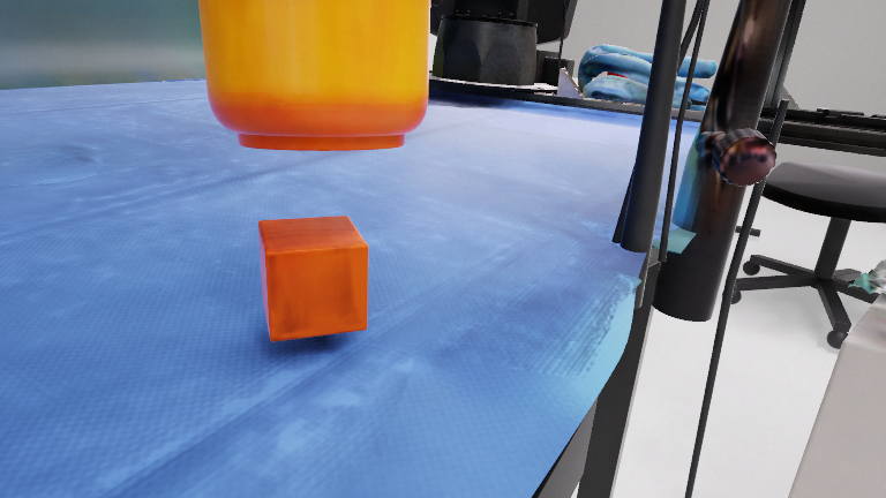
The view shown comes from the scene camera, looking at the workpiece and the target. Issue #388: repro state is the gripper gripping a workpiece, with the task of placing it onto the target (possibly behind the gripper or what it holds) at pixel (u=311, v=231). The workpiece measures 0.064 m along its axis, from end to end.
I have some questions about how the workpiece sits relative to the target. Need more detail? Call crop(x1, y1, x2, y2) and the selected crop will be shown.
crop(140, 0, 580, 440)
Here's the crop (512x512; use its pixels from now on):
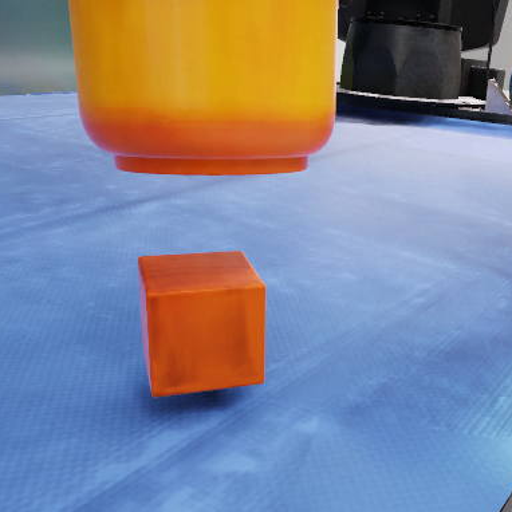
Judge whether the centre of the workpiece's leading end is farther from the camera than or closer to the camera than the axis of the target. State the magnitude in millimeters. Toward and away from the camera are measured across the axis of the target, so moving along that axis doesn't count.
Closer, 8.1 mm
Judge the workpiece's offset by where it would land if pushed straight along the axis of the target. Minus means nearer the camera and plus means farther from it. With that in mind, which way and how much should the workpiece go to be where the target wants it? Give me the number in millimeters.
+8.1 mm
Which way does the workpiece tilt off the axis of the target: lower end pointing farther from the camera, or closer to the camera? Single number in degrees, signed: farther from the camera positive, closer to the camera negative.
-8
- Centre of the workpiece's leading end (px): (214, 168)
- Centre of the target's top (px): (199, 269)
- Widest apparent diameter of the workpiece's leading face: 192 px
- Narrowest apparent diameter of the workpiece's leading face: 13 px
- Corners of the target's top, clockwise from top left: (136, 255), (243, 248), (268, 284), (145, 293)
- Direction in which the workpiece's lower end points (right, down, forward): [-0.02, 0.97, 0.24]
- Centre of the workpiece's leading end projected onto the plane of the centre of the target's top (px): (216, 281)
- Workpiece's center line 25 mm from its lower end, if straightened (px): (211, 37)
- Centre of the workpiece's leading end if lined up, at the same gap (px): (196, 160)
